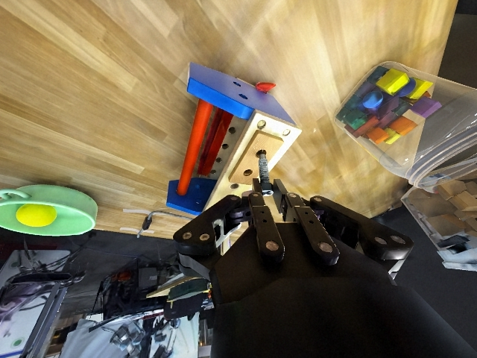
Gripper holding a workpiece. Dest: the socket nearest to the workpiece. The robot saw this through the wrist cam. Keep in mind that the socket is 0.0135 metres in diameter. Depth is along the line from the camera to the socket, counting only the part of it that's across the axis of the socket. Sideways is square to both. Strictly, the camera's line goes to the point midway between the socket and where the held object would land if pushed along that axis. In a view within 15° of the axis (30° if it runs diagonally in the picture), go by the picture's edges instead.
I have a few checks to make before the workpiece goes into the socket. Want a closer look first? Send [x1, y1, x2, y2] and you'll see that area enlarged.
[210, 130, 310, 230]
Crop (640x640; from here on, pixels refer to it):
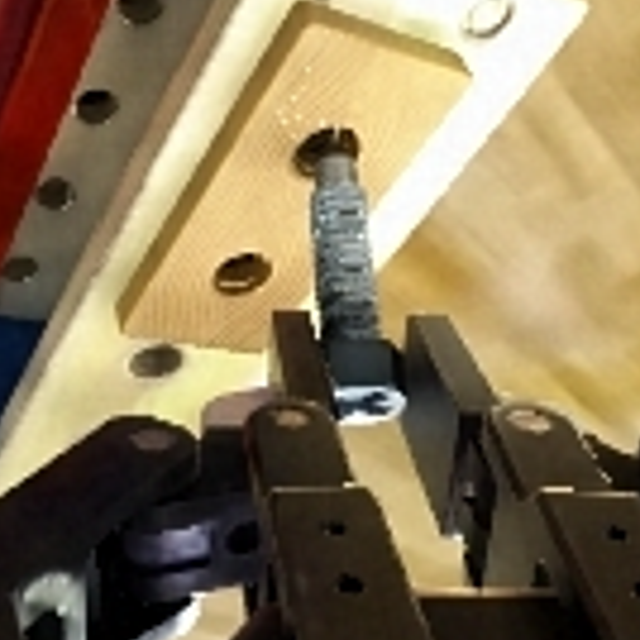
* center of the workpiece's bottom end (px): (334, 164)
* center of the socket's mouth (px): (327, 154)
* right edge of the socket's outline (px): (359, 139)
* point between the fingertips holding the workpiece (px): (354, 362)
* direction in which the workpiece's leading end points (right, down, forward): [-0.01, -0.91, 0.42]
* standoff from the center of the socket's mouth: 3 mm
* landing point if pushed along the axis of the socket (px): (330, 154)
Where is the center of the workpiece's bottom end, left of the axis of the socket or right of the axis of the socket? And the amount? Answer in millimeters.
right, 1 mm
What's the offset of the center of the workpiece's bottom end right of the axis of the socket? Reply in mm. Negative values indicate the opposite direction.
1
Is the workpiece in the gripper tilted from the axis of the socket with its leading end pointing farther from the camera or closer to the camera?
closer
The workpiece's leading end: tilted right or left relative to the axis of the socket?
right
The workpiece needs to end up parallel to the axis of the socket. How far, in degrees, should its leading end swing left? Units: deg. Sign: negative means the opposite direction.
15.6
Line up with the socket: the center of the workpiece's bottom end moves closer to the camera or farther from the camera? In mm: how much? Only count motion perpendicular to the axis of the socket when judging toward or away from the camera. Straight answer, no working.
0 mm
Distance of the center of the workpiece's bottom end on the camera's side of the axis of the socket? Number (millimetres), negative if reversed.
0
